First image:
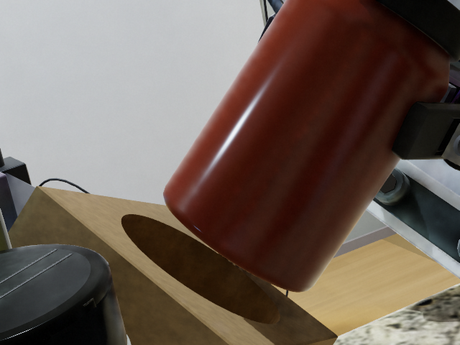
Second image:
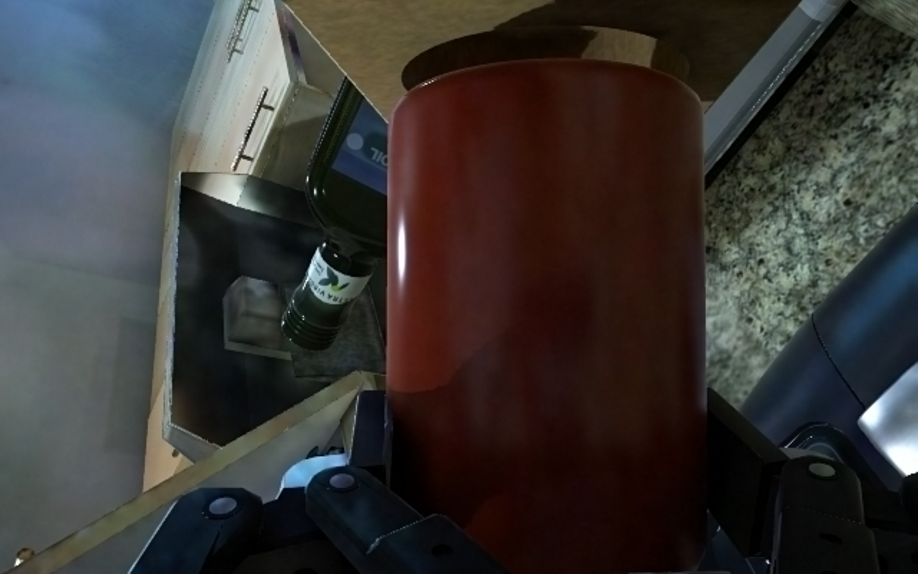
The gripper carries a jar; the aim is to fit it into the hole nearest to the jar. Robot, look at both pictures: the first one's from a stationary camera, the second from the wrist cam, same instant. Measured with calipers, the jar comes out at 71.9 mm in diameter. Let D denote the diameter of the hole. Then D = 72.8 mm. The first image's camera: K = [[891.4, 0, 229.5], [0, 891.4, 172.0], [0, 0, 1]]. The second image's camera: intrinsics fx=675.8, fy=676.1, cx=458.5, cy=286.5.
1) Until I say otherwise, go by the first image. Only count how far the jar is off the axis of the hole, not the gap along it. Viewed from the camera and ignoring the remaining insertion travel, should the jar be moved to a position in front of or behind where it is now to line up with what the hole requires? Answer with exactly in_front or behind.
in_front
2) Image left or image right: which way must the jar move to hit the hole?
Image left
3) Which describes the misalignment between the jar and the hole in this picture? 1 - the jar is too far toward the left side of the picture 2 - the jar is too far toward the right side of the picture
2
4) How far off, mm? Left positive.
-6 mm
